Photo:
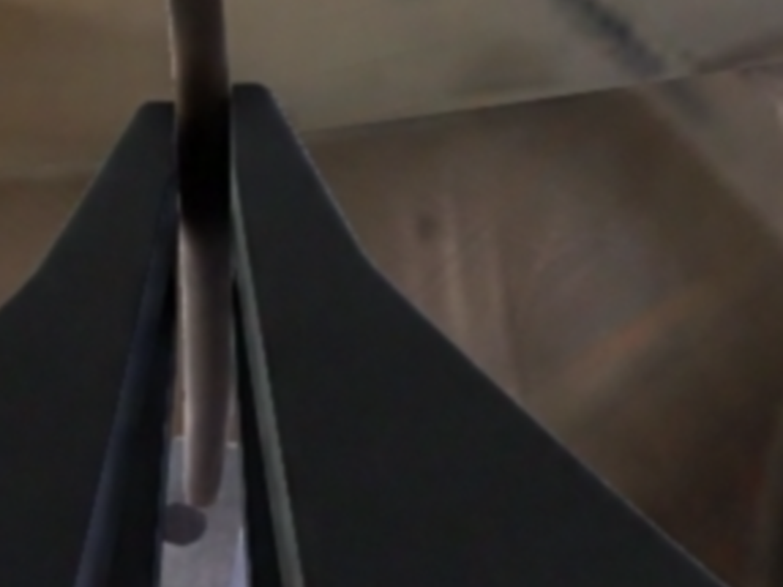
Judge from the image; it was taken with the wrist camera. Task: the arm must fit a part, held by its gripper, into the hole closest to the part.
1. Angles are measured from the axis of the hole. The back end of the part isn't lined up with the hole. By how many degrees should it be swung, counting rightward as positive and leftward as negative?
-3°
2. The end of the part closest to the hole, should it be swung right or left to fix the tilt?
It should be swung right.
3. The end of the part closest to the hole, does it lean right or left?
It leans left.
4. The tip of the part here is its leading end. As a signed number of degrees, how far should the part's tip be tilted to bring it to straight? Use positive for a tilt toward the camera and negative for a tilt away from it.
+2°
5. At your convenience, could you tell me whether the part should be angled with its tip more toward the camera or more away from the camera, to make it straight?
Toward
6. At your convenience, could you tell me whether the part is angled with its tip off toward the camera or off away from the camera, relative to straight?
Away
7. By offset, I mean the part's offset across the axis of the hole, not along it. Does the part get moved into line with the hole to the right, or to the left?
left
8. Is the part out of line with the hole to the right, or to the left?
right
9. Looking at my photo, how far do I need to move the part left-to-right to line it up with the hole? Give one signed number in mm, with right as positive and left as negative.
-3.6 mm
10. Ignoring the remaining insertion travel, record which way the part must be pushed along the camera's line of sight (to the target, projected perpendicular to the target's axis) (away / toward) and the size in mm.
Toward, 2.6 mm
